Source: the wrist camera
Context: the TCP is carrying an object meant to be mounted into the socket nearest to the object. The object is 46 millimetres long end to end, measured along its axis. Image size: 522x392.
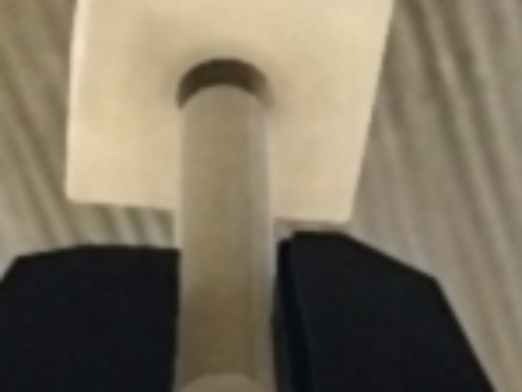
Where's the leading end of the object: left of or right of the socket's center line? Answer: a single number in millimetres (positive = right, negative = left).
-0.3
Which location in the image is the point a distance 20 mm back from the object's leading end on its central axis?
[223, 234]
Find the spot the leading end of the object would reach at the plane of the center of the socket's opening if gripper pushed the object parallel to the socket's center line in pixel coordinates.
[221, 96]
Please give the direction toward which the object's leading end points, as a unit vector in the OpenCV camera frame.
[0.03, -0.42, 0.91]
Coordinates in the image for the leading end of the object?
[223, 122]
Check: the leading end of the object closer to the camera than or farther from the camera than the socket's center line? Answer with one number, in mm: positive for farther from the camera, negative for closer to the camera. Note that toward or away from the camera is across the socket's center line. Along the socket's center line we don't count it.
-0.3
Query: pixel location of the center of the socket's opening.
[224, 98]
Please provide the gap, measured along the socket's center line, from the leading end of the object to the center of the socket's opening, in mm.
4.2
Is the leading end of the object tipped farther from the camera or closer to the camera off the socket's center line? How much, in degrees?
9 degrees farther
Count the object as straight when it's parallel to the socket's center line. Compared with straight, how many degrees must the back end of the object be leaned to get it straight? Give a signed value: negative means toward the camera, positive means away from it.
+9°
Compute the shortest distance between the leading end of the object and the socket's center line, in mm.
0.4
